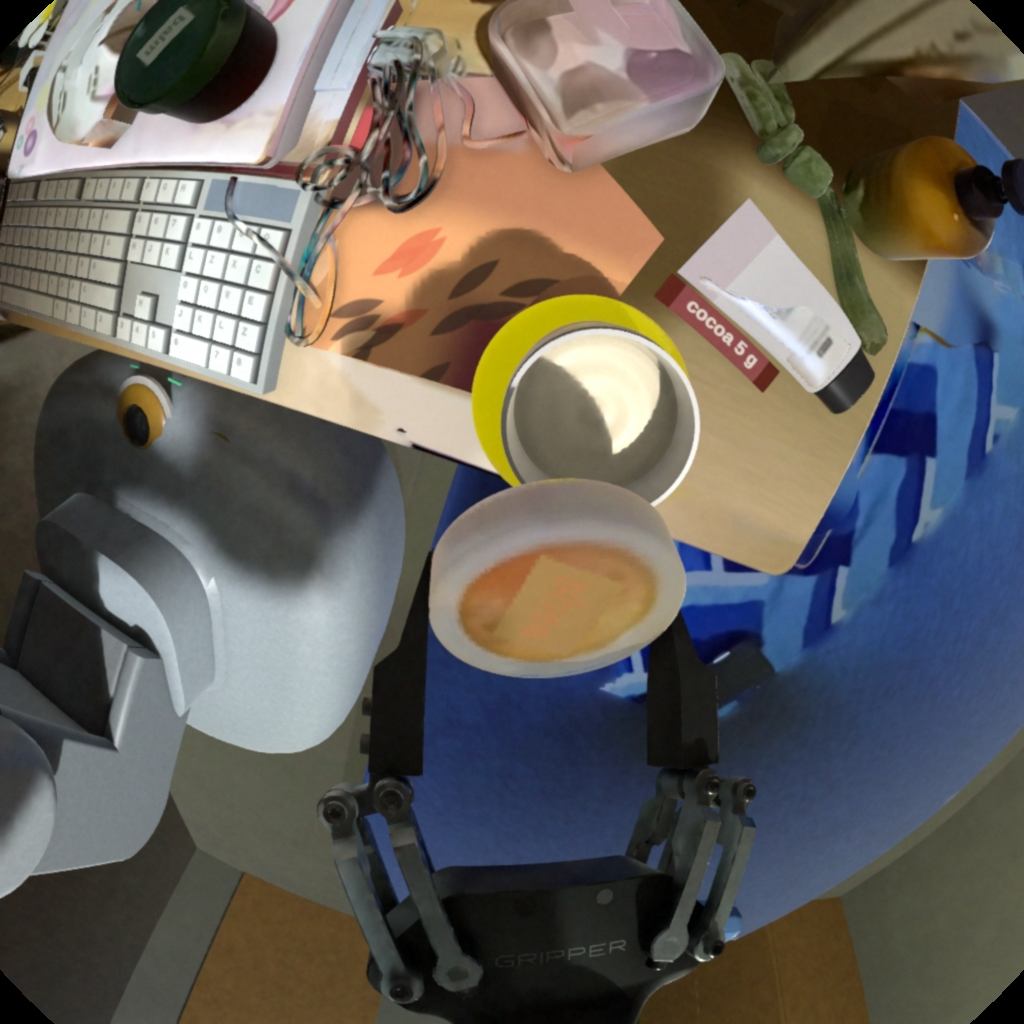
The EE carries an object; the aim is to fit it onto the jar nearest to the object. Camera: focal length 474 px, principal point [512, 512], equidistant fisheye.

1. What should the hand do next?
Swing the object's rear end 7 degrees left and 19 degrees towards the camera, pivoting on its leading end. Shift the object 18 mm right and 33 mm towards the camera. Then slide it straight on.
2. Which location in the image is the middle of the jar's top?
[602, 430]
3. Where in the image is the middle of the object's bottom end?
[553, 573]
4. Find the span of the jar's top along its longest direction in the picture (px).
199 px
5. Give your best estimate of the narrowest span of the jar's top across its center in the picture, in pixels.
191 px
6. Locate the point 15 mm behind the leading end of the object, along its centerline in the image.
[560, 616]
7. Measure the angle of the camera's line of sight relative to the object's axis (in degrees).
50 degrees
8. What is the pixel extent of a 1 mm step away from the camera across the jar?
3.2
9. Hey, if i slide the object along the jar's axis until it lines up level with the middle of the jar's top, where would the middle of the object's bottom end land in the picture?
[555, 533]
